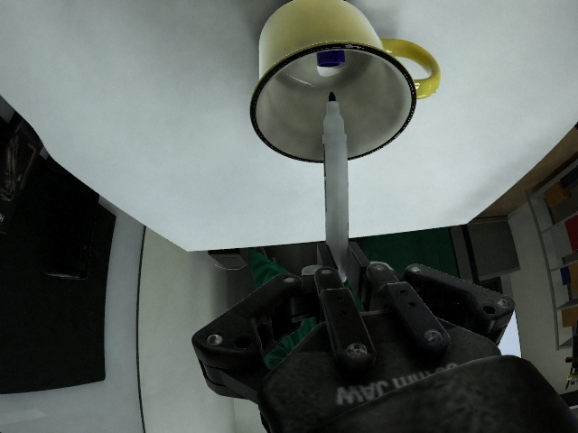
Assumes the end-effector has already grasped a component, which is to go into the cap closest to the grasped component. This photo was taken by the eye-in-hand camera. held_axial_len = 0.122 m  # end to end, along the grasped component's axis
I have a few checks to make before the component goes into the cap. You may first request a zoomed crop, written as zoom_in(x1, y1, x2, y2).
zoom_in(280, 30, 380, 130)
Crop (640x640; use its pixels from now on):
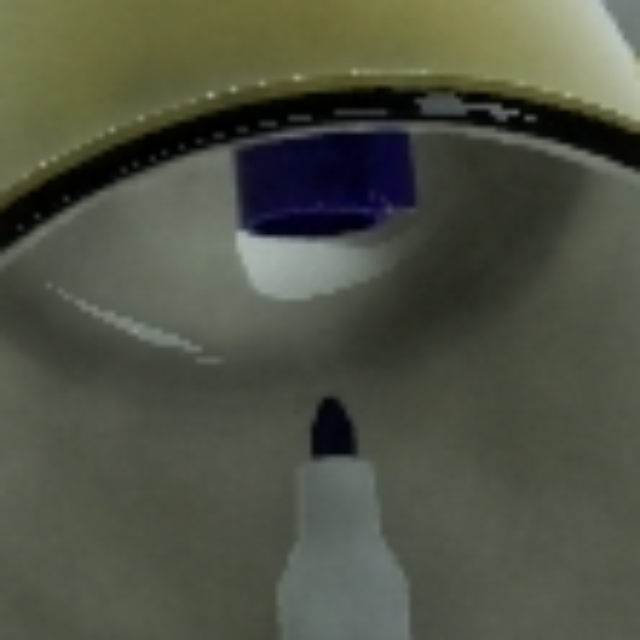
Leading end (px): [330, 396]
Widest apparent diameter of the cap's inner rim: 128 px
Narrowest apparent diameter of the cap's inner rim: 26 px
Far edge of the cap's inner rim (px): [315, 236]
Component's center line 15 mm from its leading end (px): [339, 539]
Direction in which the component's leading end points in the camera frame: [-0.04, -0.99, -0.15]
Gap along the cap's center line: 19.7 mm
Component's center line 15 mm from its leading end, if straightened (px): [341, 543]
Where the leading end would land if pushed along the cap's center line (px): [313, 208]
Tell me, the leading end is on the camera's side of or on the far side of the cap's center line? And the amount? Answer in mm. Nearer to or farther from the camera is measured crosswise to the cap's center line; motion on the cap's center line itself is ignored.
Unclear from this view: probably between 17.0 mm to the camera's side and 4.0 mm to the camera's side. A closer look or another angle would help.
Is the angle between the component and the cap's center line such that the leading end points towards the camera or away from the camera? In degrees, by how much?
12.4 deg away
